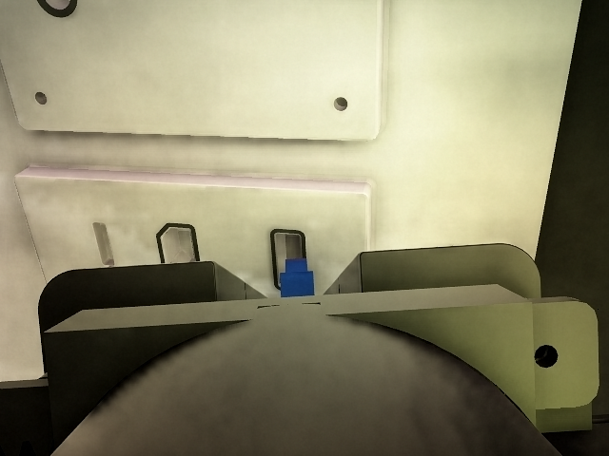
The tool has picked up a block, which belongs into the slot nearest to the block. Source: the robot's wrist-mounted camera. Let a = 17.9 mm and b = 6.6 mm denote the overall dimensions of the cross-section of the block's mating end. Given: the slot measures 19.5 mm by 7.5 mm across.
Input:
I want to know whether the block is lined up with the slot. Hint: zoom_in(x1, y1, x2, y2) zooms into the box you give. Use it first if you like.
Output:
zoom_in(230, 180, 370, 320)
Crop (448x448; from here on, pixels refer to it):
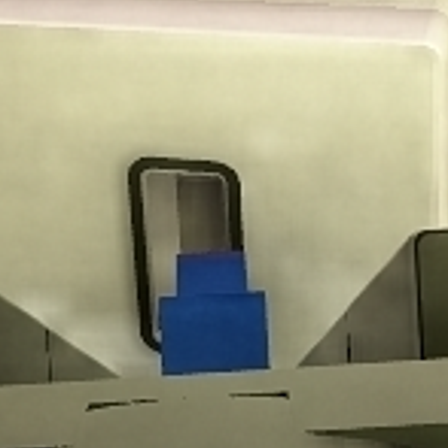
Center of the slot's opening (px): [188, 260]
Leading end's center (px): [215, 330]
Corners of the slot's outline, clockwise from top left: [145, 172], [221, 177], [230, 345], [157, 339]
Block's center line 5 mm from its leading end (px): [216, 359]
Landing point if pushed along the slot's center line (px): [225, 303]

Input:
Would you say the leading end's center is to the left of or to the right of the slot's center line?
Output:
Right

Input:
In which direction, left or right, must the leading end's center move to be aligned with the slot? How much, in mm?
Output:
4.9 mm left

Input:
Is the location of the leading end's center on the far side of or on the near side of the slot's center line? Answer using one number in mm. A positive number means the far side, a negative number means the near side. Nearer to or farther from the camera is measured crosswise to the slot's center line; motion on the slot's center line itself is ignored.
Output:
3.2

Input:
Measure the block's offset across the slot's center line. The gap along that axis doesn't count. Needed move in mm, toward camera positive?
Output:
3.2 mm

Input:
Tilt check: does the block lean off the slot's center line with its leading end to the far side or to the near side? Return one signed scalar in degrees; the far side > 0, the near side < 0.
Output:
5

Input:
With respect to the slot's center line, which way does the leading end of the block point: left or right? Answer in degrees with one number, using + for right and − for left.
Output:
-13

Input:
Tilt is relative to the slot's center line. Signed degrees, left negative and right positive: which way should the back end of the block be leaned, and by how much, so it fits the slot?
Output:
-13°
